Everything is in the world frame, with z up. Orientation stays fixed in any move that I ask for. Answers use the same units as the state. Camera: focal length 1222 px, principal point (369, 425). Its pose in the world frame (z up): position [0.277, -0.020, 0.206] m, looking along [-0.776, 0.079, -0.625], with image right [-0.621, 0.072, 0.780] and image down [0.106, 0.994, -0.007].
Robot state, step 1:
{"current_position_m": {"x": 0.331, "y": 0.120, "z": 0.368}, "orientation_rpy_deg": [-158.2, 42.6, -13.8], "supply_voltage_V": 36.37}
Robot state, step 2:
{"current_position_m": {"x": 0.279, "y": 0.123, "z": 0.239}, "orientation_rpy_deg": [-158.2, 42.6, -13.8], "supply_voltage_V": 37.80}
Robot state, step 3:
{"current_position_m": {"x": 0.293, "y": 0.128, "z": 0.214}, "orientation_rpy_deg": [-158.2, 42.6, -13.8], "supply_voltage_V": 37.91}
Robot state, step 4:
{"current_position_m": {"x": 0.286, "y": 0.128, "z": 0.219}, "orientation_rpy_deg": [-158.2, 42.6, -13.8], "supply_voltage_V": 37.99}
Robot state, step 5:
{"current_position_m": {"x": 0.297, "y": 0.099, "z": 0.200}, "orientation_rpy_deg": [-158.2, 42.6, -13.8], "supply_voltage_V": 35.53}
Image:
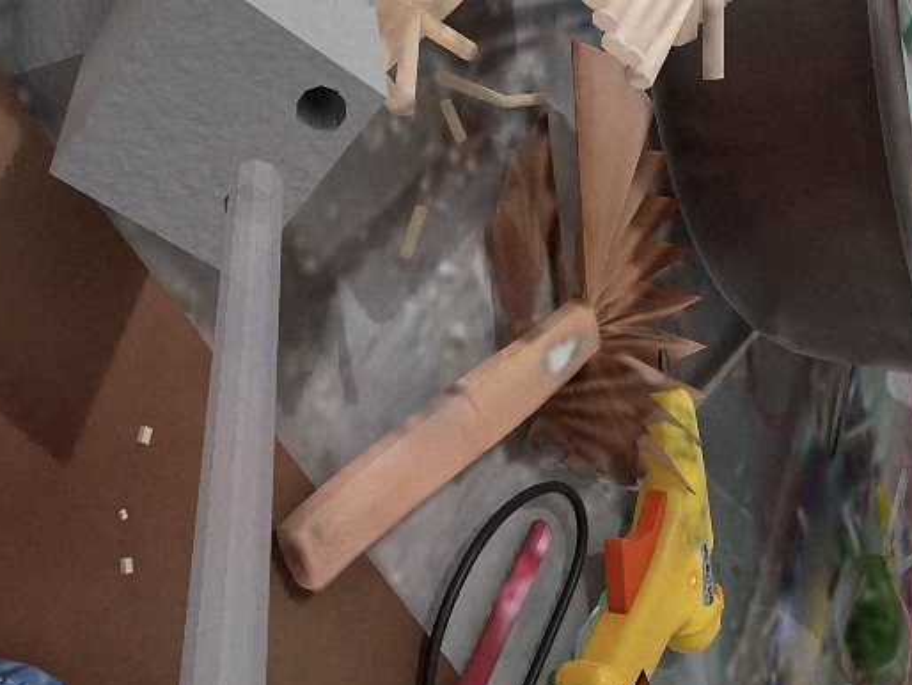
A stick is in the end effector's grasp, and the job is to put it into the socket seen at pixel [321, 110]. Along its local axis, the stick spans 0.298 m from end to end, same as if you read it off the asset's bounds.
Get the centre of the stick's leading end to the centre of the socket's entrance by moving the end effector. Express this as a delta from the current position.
{"x": -0.027, "y": -0.014, "z": -0.011}
